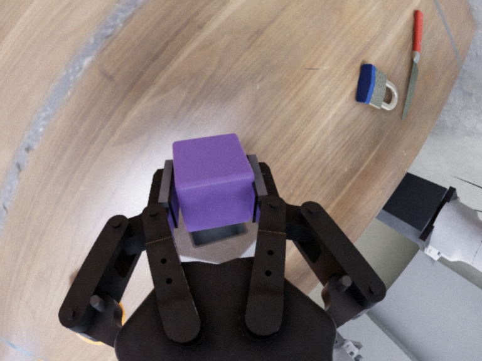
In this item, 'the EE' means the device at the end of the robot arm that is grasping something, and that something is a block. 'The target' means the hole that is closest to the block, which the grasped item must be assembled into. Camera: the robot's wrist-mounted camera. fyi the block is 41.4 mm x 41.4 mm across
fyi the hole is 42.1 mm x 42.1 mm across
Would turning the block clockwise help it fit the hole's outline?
No.

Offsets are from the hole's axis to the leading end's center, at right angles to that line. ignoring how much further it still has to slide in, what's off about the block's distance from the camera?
it's too close

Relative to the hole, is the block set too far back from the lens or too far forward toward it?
Too far forward toward the lens, 13.2 mm.

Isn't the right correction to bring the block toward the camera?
No

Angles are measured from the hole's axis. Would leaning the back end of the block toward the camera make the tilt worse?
No

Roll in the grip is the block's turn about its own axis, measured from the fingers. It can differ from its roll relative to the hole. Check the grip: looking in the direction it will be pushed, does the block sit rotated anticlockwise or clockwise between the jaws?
It sits rotated anticlockwise between the jaws.

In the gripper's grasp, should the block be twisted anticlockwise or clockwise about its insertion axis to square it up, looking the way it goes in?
Clockwise
